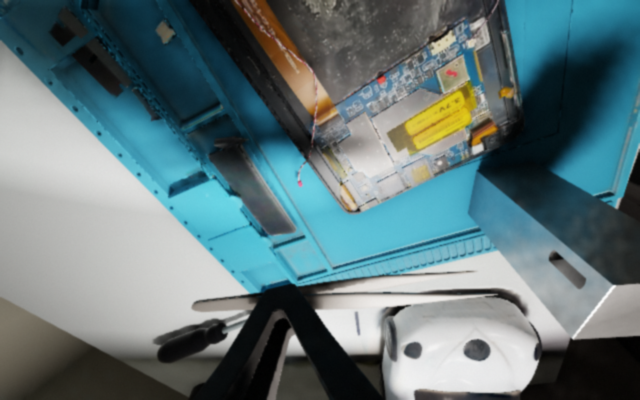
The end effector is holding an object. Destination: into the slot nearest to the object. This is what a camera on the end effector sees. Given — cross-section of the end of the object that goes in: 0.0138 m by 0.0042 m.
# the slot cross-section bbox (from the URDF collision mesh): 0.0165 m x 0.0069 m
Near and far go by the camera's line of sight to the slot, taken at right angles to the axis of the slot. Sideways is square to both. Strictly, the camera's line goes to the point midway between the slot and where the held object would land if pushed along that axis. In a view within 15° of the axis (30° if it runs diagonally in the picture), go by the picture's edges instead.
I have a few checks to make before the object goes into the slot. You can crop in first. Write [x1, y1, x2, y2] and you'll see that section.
[340, 100, 640, 400]
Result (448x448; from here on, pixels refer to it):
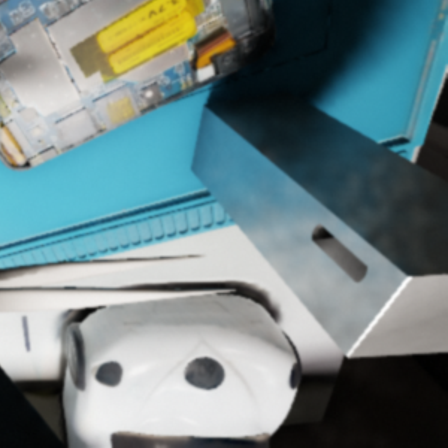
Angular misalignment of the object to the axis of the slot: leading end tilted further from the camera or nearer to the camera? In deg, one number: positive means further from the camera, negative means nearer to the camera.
2
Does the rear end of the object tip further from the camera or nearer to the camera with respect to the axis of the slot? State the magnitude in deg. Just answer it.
2° nearer
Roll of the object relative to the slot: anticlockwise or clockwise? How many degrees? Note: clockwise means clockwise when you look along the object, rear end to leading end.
9° anticlockwise
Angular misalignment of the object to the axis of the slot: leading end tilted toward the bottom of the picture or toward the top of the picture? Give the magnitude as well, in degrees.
0°
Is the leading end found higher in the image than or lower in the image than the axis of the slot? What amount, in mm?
2 mm lower
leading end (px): x=219, y=271
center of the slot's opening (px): x=337, y=252
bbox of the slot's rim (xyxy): [311, 224, 367, 282]
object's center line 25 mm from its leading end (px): x=130, y=279
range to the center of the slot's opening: 14.4 cm
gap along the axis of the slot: 31 mm
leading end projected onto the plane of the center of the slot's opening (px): x=340, y=260
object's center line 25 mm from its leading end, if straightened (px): x=129, y=279
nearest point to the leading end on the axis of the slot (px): x=217, y=263
